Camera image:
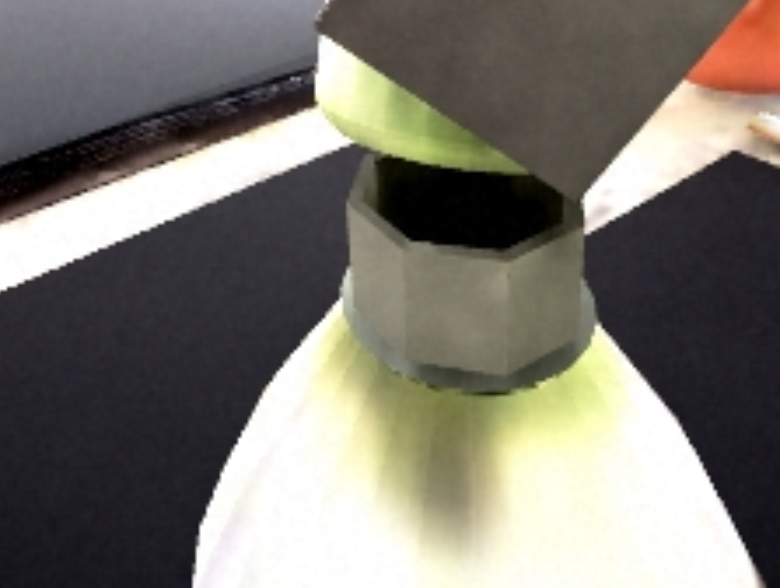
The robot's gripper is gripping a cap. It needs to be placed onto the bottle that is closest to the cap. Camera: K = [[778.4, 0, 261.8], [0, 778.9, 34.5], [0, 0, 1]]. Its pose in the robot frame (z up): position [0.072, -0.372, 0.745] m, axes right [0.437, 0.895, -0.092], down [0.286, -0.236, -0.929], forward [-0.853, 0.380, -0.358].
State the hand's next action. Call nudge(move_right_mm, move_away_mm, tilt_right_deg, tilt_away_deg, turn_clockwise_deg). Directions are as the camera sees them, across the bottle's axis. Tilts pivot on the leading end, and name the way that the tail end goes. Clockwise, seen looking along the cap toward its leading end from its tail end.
nudge(0.9, -2.8, -6, -13, 0)
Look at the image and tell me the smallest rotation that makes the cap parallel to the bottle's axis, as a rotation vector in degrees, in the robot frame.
[13, 6, 0]
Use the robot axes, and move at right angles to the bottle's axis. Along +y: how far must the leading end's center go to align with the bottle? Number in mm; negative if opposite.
-1.1
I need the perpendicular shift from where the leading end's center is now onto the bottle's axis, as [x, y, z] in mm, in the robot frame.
[2.7, -1.1, 0.0]
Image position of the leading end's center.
(456, 128)
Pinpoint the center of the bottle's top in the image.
(465, 188)
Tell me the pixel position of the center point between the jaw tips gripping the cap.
(440, 50)
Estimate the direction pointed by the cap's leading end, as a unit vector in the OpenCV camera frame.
[-0.07, 0.98, 0.17]
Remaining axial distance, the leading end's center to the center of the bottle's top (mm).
5.2 mm
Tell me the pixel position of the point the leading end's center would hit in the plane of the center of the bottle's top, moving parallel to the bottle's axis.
(456, 172)
